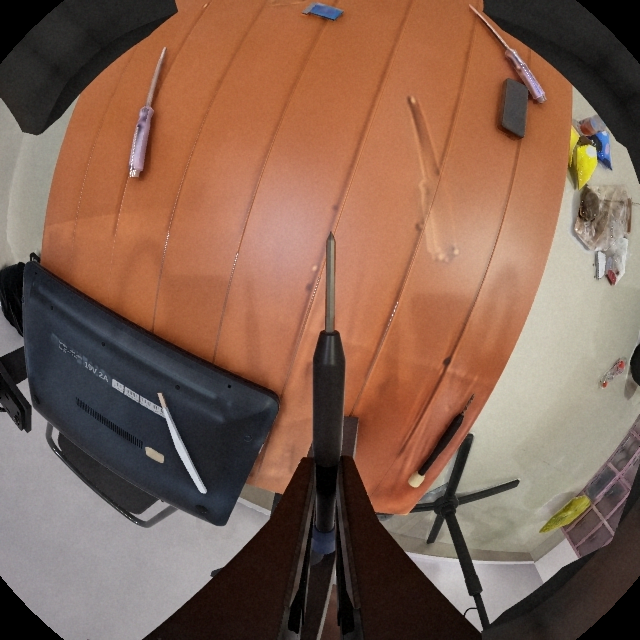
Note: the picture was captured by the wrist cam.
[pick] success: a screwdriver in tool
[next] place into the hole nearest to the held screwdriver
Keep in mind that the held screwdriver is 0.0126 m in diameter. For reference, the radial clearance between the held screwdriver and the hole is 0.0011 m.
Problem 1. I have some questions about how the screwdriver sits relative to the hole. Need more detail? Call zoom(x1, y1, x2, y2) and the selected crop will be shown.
zoom(260, 460, 380, 580)
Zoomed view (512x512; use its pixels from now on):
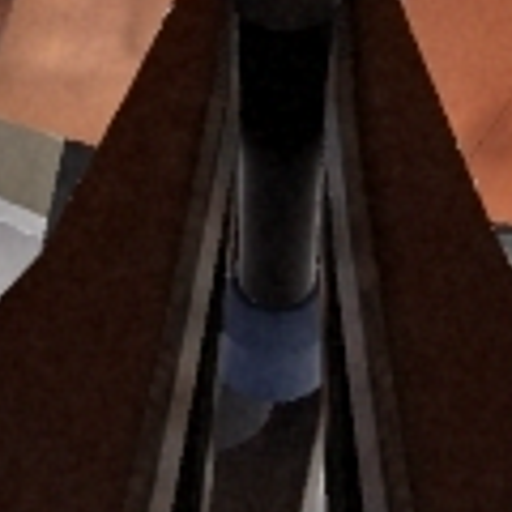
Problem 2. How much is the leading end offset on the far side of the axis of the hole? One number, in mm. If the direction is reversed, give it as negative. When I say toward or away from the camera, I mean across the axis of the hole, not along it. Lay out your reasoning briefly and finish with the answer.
Leading end at [273, 362], hole at [205, 397]
Gap along the axis ≈ 4.8 mm
Pushed straight in, it lands at [273, 380]
Its miss has a component of 16.0 px away from the camera
Scale that way ≈ 7.11 px/mm
Offset = 16.0 / 7.11 = 2.3 mm
So: 2.3
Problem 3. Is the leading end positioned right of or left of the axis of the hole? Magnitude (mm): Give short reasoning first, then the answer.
Leading end at [273, 362], hole at [205, 397]
Gap along the axis ≈ 4.8 mm
Pushed straight in, it lands at [273, 380]
Its miss has a component of 67.6 px right
Scale that way ≈ 8.98 px/mm
Offset = 67.6 / 8.98 = 7.5 mm
So: Right, 7.5 mm
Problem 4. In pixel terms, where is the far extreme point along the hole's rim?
[205, 345]
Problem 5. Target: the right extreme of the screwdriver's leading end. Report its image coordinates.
[331, 360]
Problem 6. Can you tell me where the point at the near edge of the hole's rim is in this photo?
[205, 452]
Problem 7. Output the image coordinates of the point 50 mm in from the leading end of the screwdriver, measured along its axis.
[282, 82]
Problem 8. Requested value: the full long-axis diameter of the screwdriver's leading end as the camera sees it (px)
116 px
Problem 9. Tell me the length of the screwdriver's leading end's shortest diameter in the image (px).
90 px
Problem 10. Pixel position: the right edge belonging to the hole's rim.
[273, 396]
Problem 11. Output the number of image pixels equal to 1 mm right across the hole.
9.0
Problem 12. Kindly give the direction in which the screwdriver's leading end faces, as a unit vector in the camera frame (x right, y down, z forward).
[-0.01, 0.97, 0.26]
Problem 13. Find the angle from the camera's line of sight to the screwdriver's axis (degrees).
29°
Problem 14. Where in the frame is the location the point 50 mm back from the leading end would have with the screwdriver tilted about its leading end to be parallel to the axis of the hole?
[279, 86]
